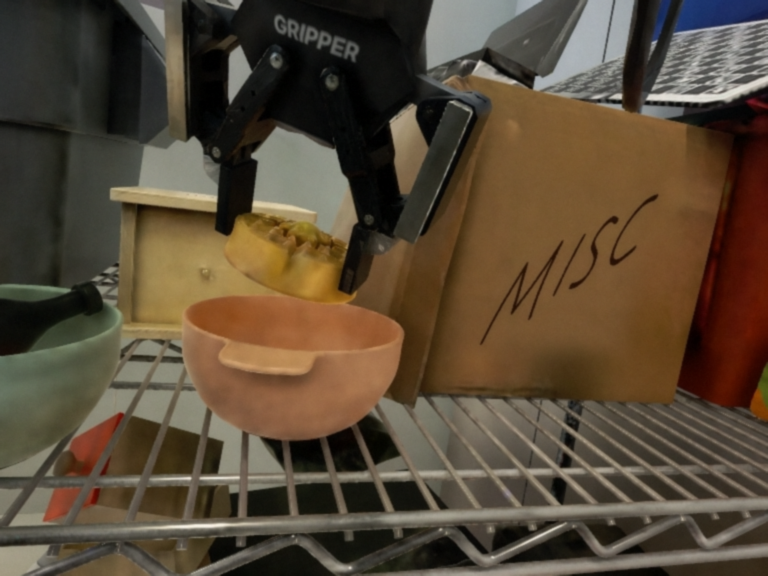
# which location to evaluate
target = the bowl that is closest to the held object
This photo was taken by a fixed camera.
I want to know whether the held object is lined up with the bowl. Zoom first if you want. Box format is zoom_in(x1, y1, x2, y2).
zoom_in(90, 160, 500, 570)
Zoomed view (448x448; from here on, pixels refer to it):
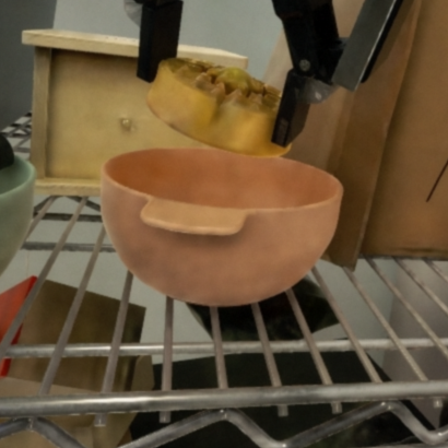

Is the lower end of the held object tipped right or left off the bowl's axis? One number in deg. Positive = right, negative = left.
-13

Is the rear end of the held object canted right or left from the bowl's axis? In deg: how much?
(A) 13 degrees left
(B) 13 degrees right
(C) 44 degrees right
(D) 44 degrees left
B

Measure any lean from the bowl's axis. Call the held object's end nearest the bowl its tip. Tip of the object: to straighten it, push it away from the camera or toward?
Toward

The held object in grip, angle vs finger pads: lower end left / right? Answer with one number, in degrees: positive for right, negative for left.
-1
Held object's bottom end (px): [219, 125]
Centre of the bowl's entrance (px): [227, 172]
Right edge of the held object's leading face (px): [287, 148]
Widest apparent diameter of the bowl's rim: 233 px
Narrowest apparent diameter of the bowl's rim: 57 px
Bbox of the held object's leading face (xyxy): [146, 95, 287, 159]
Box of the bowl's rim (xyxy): [106, 148, 338, 208]
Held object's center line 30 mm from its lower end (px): [239, 70]
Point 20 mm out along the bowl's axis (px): [231, 134]
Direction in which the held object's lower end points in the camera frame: [-0.37, 0.89, 0.26]
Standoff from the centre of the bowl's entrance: 24 mm
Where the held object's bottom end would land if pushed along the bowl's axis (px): [214, 171]
